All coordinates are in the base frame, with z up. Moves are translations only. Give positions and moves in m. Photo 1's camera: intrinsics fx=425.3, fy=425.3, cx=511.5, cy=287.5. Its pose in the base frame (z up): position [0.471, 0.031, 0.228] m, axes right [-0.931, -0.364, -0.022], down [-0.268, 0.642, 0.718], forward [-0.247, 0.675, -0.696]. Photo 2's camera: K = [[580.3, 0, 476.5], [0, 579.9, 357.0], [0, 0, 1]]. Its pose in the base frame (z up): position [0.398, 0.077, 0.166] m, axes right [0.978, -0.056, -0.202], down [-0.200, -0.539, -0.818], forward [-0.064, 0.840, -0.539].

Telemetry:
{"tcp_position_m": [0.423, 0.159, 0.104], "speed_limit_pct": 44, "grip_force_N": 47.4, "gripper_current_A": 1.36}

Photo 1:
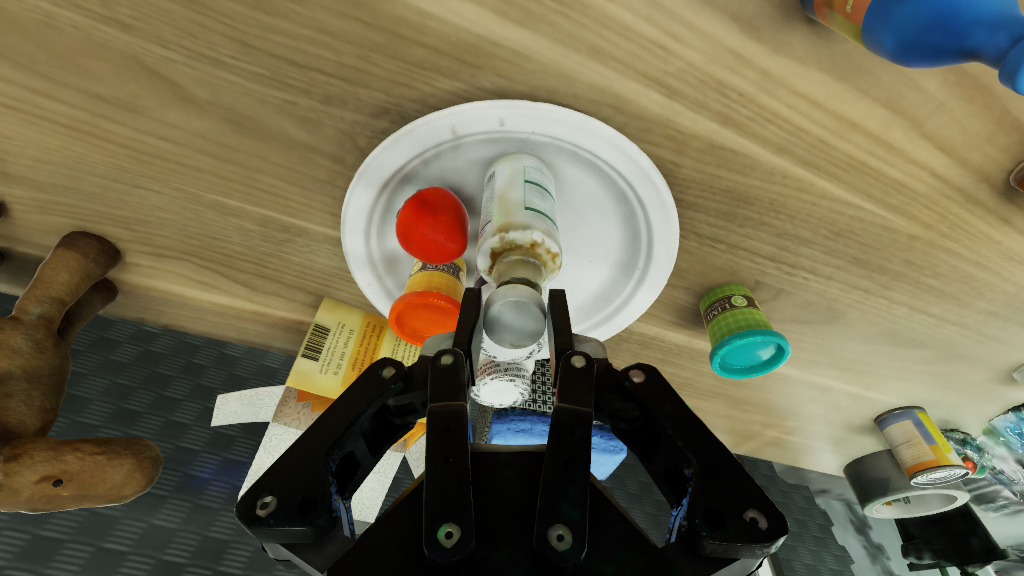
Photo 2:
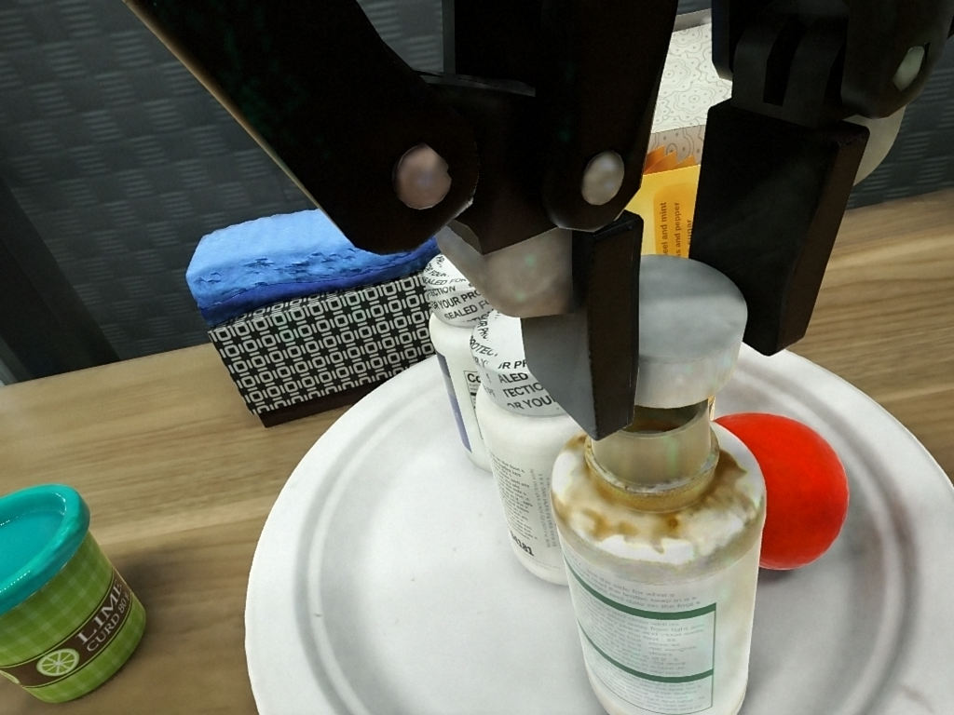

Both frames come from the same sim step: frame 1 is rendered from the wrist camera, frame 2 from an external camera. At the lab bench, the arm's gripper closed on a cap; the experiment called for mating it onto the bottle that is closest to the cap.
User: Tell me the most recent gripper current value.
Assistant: 1.36 A
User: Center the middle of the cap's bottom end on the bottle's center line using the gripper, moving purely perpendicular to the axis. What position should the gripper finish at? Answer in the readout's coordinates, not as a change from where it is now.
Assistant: [0.421, 0.159, 0.104]
